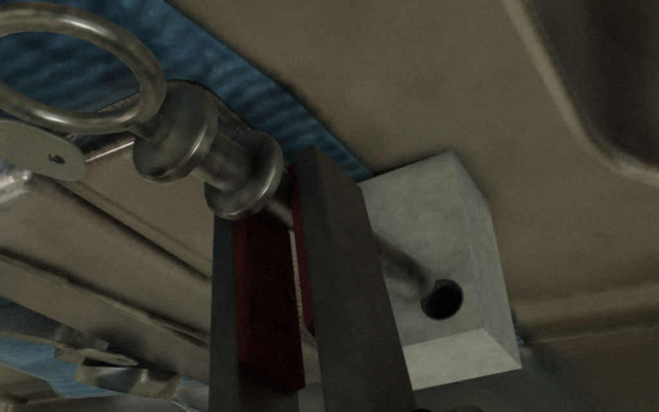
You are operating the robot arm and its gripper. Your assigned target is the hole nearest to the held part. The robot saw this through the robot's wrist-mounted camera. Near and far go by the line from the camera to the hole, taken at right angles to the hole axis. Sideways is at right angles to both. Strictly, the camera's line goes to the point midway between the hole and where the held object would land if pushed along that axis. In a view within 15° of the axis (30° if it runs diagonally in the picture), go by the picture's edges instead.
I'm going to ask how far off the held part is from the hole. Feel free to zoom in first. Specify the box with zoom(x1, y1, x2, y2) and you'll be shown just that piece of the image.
zoom(360, 210, 490, 340)
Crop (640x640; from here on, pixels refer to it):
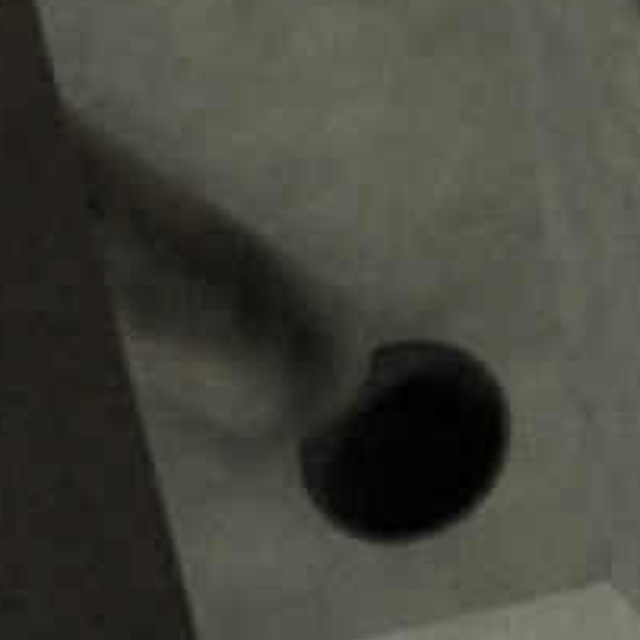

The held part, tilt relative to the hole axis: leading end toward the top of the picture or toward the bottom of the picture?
Up

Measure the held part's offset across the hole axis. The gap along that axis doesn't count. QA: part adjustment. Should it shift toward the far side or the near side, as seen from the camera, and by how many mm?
Near side, 5 mm

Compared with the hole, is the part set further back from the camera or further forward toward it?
Further back

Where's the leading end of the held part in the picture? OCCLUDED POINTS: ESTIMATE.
x=301, y=365

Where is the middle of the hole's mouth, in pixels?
x=403, y=440

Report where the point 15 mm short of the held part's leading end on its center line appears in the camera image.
x=172, y=289

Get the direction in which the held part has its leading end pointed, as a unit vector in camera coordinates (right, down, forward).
[0.56, 0.36, 0.75]

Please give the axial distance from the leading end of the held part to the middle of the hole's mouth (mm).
5 mm

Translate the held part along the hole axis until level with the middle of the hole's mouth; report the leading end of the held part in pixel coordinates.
x=335, y=397
